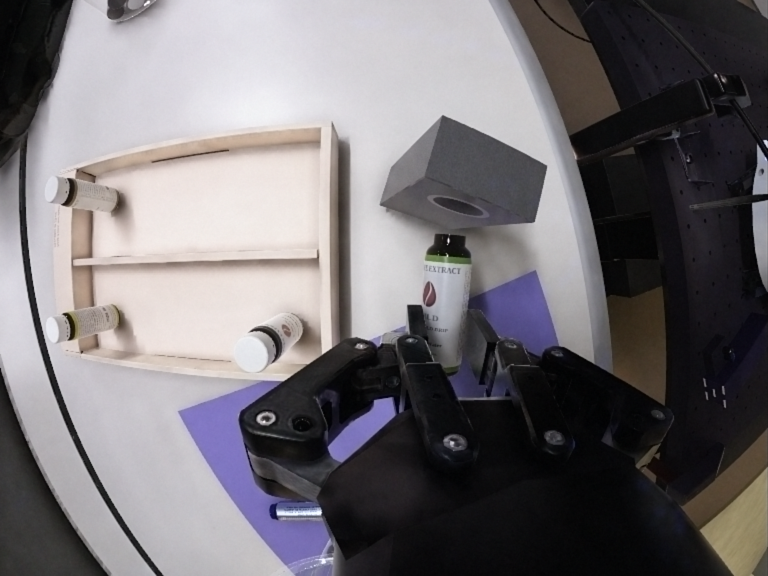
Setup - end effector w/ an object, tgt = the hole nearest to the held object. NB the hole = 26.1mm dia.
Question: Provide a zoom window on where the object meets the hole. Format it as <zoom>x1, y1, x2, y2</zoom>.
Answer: <zoom>310, 160, 580, 430</zoom>
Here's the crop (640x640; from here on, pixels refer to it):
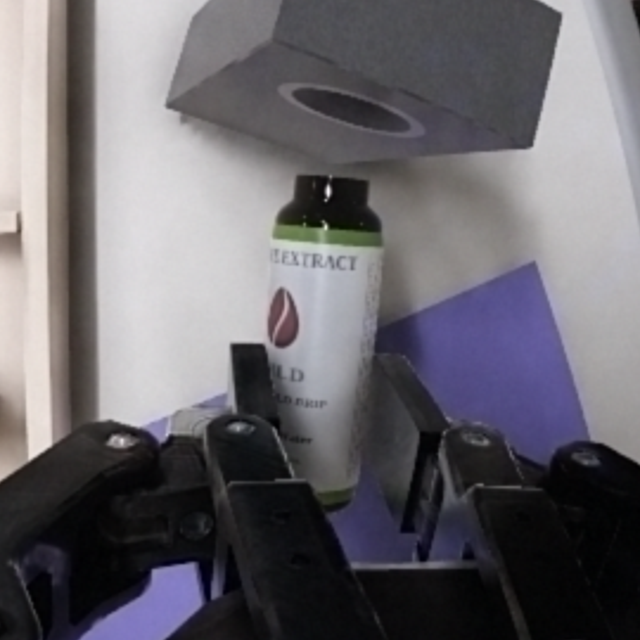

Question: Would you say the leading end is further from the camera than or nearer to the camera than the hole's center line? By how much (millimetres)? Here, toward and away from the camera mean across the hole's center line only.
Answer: Hard to tell from this view: probably between 4.0 mm nearer and 6.0 mm further. A closer look or another angle would help.

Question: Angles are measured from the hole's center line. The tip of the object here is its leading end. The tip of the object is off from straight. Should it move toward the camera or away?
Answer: away

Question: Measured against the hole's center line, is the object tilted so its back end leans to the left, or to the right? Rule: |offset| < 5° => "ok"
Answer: right

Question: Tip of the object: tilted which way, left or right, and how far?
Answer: 12° to the left
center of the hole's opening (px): [351, 111]
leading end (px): [332, 178]
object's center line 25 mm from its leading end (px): [322, 297]
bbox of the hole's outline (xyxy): [292, 88, 411, 132]
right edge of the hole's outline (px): [410, 129]
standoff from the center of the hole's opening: 15.0 mm
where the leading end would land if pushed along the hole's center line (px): [351, 111]
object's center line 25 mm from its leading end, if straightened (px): [297, 292]
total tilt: 13°
